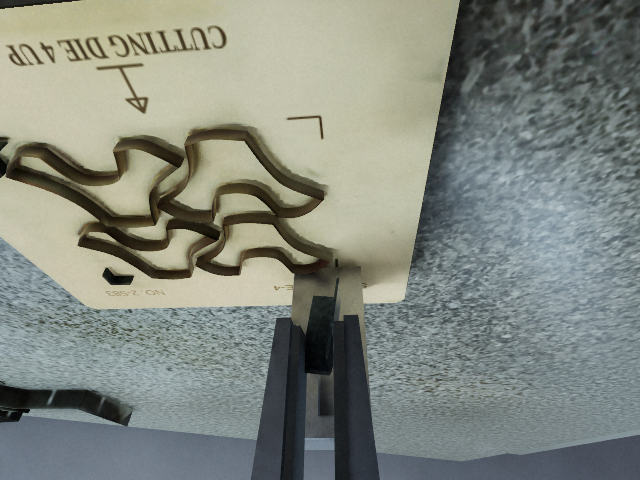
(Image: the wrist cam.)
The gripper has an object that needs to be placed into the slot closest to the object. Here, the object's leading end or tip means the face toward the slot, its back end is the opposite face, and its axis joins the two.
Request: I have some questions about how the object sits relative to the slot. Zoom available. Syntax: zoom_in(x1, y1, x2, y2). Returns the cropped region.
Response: zoom_in(230, 230, 480, 480)
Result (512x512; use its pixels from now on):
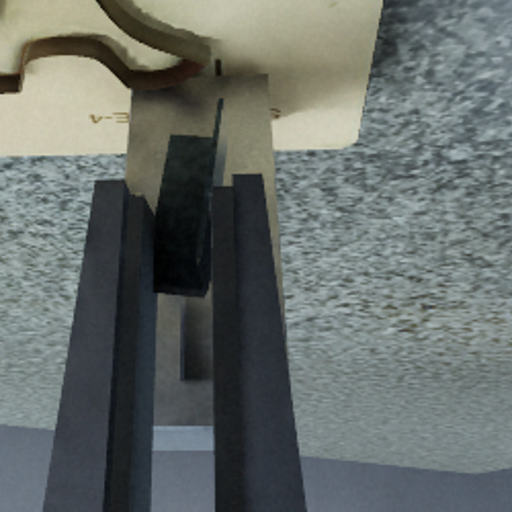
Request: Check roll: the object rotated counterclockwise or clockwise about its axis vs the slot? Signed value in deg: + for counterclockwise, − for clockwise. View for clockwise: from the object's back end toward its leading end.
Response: -8
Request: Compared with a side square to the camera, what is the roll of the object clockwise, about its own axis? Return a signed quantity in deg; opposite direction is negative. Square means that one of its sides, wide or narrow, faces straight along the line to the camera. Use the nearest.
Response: 22
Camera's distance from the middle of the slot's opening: 16.1 cm
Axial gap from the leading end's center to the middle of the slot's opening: 55 mm
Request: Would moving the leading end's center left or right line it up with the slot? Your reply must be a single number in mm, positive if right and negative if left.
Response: 0
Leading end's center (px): (188, 211)
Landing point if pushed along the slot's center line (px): (217, 325)
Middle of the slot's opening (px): (211, 307)
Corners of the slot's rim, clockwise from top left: (182, 243), (239, 241), (244, 380), (179, 381)
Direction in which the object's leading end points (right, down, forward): [0.11, 0.64, 0.76]
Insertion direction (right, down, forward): [0.11, 0.63, 0.76]
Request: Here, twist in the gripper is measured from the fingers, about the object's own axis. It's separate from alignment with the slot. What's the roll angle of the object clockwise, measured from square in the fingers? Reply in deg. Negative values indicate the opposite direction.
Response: 8
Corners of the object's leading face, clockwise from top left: (170, 136), (229, 140), (208, 299), (141, 292)
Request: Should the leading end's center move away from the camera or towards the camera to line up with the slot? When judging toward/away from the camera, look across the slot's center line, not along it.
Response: Away
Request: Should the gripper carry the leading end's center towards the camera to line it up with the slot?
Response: No
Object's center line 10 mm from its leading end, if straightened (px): (180, 180)
